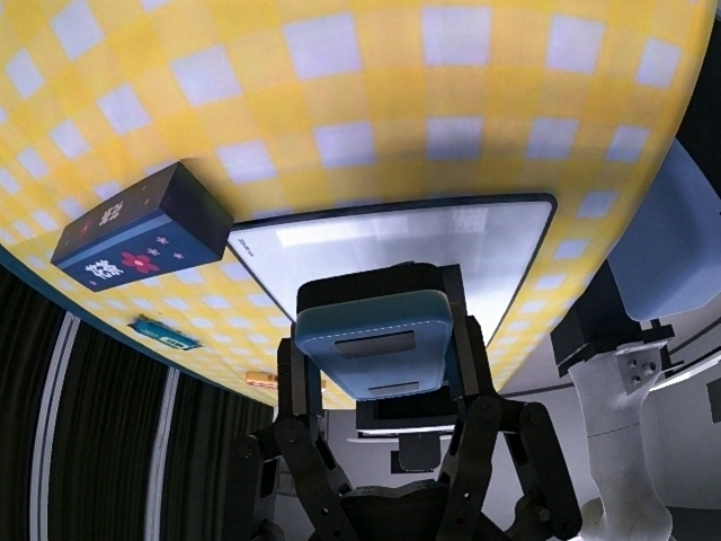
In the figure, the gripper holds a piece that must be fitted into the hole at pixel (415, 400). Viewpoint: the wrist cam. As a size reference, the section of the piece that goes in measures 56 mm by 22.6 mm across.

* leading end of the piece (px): (395, 380)
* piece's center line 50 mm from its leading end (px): (387, 356)
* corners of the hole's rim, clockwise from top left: (372, 386), (457, 379), (460, 414), (373, 420)
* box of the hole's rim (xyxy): [372, 379, 460, 420]
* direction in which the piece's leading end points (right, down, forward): [0.18, 0.54, 0.82]
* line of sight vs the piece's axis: 15°
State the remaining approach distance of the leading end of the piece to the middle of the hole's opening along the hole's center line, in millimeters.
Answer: Hard to tell when looking along the axis: about 0 to 19 mm. A side view would help.
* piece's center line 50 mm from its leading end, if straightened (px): (378, 359)
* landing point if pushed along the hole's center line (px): (397, 382)
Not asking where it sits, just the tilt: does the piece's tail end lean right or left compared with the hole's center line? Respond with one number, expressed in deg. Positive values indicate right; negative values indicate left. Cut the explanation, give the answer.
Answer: 5
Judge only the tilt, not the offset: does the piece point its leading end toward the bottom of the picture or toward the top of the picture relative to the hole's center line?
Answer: down
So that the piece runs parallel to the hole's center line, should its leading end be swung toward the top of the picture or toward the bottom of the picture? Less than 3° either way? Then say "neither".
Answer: neither
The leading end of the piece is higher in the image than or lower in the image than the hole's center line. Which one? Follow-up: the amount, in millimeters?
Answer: higher, 13 mm
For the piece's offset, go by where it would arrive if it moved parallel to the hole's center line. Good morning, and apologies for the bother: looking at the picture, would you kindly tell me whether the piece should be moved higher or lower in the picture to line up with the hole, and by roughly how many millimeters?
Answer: Lower, by 13 mm
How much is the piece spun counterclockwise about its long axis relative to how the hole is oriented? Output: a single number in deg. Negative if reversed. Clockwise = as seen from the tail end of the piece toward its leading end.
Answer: 5
